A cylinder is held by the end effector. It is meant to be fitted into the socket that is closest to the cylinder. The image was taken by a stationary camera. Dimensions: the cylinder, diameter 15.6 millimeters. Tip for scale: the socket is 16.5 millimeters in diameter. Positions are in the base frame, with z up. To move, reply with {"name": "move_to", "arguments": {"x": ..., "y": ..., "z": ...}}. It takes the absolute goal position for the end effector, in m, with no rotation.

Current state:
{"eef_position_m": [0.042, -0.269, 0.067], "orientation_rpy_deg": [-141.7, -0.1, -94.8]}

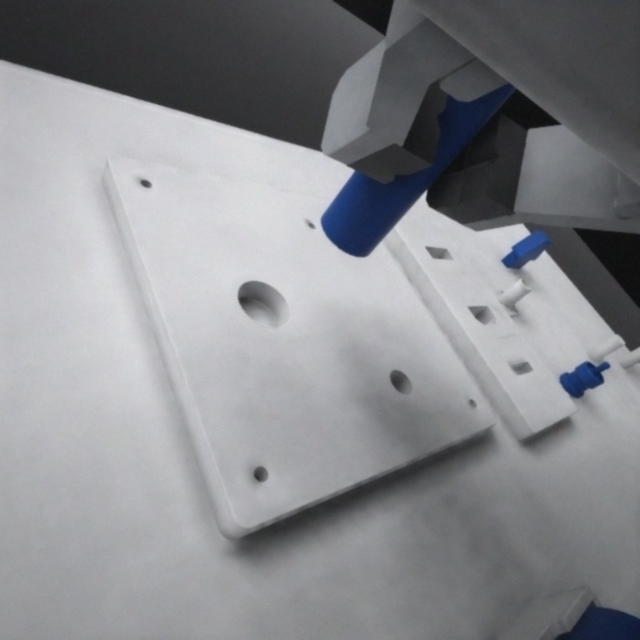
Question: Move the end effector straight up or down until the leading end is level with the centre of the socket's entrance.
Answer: {"name": "move_to", "arguments": {"x": 0.042, "y": -0.269, "z": 0.037}}
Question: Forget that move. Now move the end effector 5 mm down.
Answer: {"name": "move_to", "arguments": {"x": 0.042, "y": -0.269, "z": 0.062}}
